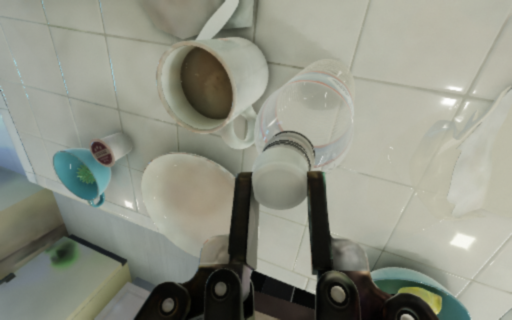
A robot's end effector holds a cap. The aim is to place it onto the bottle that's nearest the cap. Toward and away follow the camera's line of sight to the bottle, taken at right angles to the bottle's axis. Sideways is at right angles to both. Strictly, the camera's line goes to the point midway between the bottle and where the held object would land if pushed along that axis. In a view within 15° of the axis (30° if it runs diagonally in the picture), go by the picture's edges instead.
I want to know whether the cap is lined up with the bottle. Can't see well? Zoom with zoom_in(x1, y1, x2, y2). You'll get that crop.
zoom_in(240, 90, 340, 190)
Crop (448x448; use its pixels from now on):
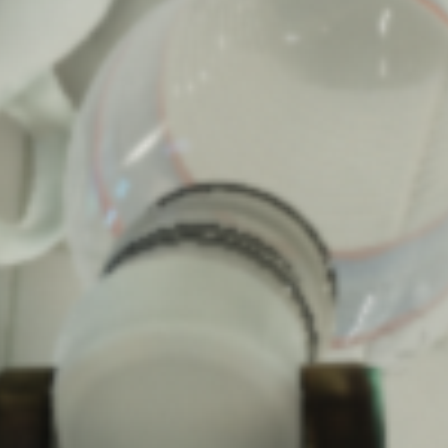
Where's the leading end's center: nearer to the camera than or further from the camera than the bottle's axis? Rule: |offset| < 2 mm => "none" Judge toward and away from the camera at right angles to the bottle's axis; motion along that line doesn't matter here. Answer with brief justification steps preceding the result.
Leading end at (179, 365), bottle at (189, 353)
Gap along the axis ≈ 5.2 mm
Pushed straight on, it lands at (191, 341)
Its miss has a component of 11.6 px nearer to the camera
Scale that way ≈ 7.88 px/mm
Offset = 11.6 / 7.88 = 1.5 mm
Answer: none
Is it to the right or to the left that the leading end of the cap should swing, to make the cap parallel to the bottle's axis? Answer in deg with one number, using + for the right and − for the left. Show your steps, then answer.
Leading end at (179, 365)
10 mm back along its center line: (175, 425)
If it were straight, that would be at (151, 415)
The difference has a component of 25.5 px to the right
At about 10.53 px/mm, that's 25.5 / 10.53 = 2.4 mm
Its back end leans asin(2.4 / 10) = 14° that way, so its leading end points to the left
Answer: 14
